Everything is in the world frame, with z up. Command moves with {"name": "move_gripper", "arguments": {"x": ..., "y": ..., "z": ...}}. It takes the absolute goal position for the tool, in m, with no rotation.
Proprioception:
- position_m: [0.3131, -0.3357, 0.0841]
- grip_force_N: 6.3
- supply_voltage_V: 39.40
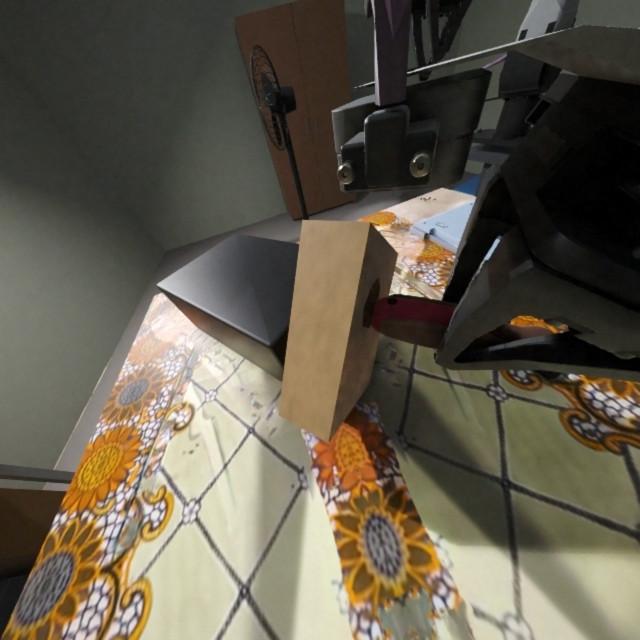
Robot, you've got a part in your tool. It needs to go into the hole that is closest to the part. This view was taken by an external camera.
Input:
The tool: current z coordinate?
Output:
0.0841
